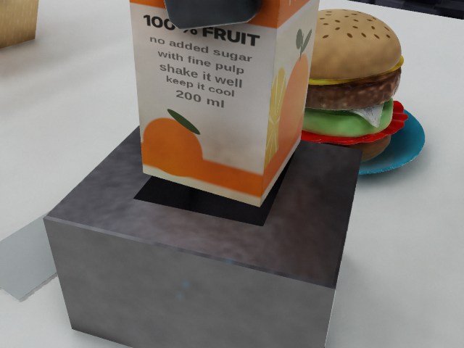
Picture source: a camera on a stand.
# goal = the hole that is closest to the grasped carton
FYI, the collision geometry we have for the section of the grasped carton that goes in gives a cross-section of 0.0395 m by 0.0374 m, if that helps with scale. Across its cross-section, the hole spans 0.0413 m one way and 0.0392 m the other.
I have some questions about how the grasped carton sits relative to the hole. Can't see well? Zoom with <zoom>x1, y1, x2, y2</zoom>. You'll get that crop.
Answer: <zoom>80, 0, 350, 270</zoom>
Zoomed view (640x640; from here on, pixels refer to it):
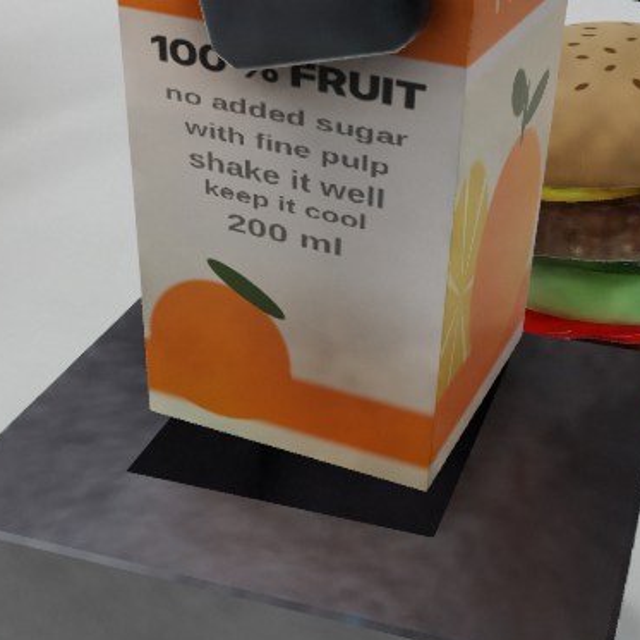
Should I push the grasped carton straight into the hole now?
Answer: Not yet. Tilt the grasped carton's top 2° left, pivoting on its lower end. Roll it 5° counterclockwise, as seen from its top. Shift the grasped carton 2.0 mm left and 3.2 mm toward the camera. Then guide it straight in.
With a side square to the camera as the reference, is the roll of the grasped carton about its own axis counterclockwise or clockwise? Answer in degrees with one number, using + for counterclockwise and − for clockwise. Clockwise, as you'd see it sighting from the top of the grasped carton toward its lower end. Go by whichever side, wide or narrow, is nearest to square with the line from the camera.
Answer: -22
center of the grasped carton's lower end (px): (347, 371)
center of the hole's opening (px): (331, 412)
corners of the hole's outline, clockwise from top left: (254, 316), (509, 361), (434, 538), (125, 471)
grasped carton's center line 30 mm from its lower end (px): (358, 156)
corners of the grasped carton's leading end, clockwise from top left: (149, 409), (286, 278), (521, 336), (427, 492)
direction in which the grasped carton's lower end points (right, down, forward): [-0.05, 0.82, 0.57]
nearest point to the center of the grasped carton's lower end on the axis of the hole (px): (331, 383)
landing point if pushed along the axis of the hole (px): (347, 399)
